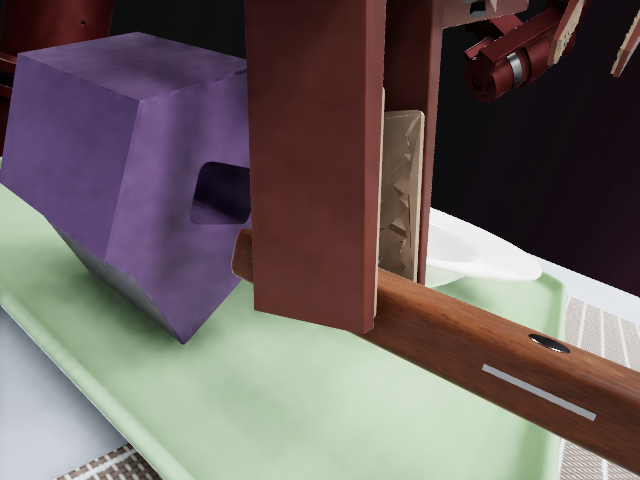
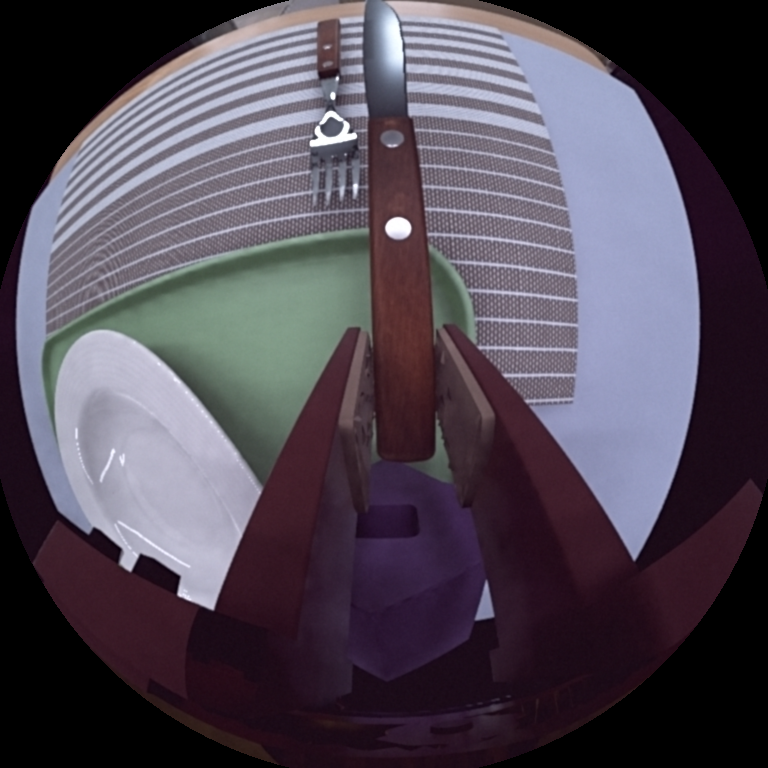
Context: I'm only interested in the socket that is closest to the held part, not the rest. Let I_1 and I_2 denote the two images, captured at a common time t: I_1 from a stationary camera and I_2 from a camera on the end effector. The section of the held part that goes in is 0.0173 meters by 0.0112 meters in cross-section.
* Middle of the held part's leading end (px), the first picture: (251, 247)
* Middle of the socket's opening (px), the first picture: (227, 195)
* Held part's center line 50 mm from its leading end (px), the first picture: (457, 341)
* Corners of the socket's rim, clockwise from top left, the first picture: (202, 159), (262, 170), (246, 224), (185, 224)
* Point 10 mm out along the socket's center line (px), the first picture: (253, 208)
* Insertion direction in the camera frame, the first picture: [-0.80, -0.39, 0.46]
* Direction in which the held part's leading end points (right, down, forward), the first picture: [-0.80, -0.32, 0.50]
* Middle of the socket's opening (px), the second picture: (381, 520)
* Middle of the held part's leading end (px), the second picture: (406, 456)
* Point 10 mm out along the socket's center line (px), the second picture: (379, 495)
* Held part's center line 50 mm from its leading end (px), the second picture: (400, 281)
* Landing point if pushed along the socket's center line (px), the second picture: (408, 507)
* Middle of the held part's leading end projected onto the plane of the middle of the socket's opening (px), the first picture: (197, 217)
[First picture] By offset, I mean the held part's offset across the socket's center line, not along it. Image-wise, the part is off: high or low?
Low
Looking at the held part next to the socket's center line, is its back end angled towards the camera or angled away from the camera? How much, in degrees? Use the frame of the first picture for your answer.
Towards, 2.9 deg
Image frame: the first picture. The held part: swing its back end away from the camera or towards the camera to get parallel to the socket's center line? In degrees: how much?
Away, 2.9 deg
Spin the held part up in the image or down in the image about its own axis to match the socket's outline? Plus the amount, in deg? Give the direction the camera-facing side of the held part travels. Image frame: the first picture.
Down, 0.7 deg
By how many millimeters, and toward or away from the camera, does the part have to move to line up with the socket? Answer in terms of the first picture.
5.8 mm away from the camera.
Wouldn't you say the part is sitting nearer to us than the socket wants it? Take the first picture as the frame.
Yes
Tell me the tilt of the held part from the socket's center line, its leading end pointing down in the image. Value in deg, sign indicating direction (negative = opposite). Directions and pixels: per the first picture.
3.7
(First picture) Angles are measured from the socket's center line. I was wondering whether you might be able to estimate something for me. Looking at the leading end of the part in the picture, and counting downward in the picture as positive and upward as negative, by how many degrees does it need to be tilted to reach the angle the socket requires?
-3.7°
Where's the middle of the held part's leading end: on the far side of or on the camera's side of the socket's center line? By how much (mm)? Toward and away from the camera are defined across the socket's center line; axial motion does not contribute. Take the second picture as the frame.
Far side, 6.0 mm
